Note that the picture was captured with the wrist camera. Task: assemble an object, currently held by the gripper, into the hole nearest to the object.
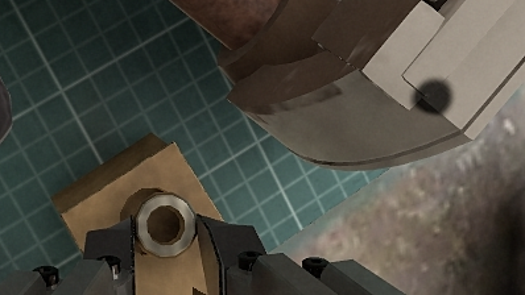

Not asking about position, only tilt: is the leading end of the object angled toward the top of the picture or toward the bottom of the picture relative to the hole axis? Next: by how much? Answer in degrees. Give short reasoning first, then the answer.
Leading end at (163, 225)
10 mm back along its center line: (165, 225)
If it were straight, that would be at (168, 226)
The difference has a component of 1.0 px toward the top of the picture
At about 3.68 px/mm, that's 1.0 / 3.68 = 0.3 mm
Its rear end leans asin(0.3 / 10) = 2° that way, so its leading end points toward the bottom of the picture
Answer: Down, 2°
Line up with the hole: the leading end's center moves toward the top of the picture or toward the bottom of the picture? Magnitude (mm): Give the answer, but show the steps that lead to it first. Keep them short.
Leading end at (163, 225), hole at (152, 221)
Gap along the axis ≈ 3.6 mm
Pushed straight in, it lands at (162, 224)
Its miss has a component of 3.3 px toward the bottom of the picture
Scale that way ≈ 3.47 px/mm
Offset = 3.3 / 3.47 = 1.0 mm
Answer: Up, 1.0 mm
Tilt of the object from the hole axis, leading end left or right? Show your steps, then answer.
Leading end at (163, 225)
10 mm back along its center line: (165, 225)
If it were straight, that would be at (168, 226)
The difference has a component of 2.9 px left
At about 3.48 px/mm, that's 2.9 / 3.48 = 0.8 mm
Its rear end leans asin(0.8 / 10) = 5° that way, so its leading end points right
Answer: Right
